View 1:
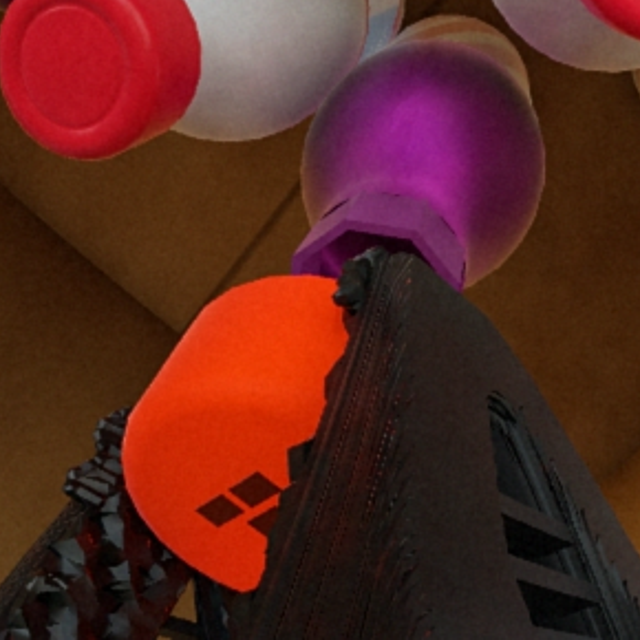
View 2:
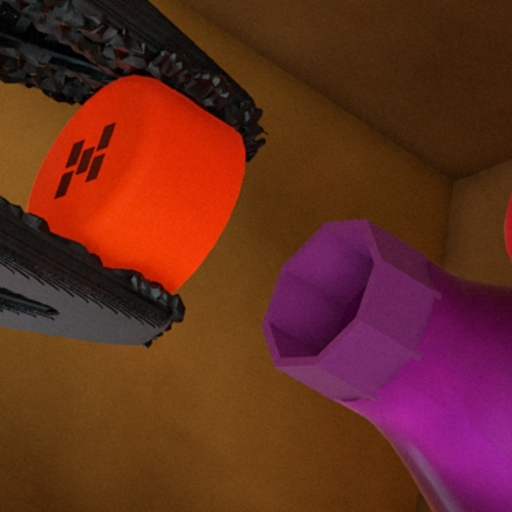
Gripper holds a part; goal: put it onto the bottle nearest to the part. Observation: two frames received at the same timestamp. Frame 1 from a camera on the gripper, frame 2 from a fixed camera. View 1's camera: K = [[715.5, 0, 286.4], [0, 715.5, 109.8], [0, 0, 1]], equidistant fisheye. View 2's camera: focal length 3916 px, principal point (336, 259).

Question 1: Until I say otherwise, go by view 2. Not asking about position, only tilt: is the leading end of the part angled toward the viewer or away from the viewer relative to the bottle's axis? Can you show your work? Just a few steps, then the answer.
If it were straight, the part would be seen about 59° from end-on
It's seen about 64° from end-on
Its rear end leans 64 - 59 = 5° away from the viewer, so its leading end points toward the viewer
So: toward

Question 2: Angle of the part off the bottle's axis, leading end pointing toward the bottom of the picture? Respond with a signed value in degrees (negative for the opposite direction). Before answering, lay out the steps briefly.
Leading end at (173, 217)
10 mm back along its center line: (118, 182)
If it were straight, that would be at (120, 185)
The difference has a component of 1.9 px toward the top of the picture
At about 7.26 px/mm, that's 1.9 / 7.26 = 0.3 mm
Its rear end leans asin(0.3 / 10) = 2° that way, so its leading end points toward the bottom of the picture
So: +2

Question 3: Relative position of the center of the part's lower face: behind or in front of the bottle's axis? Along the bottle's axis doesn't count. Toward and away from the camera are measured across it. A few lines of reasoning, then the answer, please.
View 2: leading end at (173, 217), bottle at (320, 292)
View 1: leading end at (320, 404), bottle at (370, 302)
Let g be the gap along the axis, d the offset away from view 2's camera, and s the offset downward in view 2
s ≈ 1.5 mm
In view 2 it looks 23.0 mm out along the axis: 0.84 g + 0.55 d = 23.0
In view 1 it looks -0.7 mm across the axis (right is positive): 0.61 d + 0.79 s = -0.7
Solving: g = 29.4 mm, d = -3.1 mm
So: in front

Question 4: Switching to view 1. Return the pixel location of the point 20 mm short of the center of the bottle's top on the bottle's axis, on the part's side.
(337, 380)

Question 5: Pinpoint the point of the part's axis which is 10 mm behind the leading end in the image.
(292, 474)

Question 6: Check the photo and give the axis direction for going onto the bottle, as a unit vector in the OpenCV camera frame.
[0.29, -0.21, 0.94]

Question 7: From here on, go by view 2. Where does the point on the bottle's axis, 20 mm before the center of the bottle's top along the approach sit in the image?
(219, 232)

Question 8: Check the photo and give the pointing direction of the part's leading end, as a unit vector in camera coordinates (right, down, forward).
[0.74, 0.48, 0.48]

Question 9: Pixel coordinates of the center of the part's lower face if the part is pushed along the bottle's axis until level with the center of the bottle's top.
(325, 307)

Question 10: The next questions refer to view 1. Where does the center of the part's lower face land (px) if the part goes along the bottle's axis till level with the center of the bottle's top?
(374, 281)

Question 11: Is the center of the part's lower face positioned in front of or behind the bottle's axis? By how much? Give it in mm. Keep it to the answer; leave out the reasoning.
3.2 mm in front

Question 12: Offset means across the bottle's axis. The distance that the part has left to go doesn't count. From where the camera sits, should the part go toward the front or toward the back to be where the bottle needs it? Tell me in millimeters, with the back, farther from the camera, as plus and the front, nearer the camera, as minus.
+3.2 mm
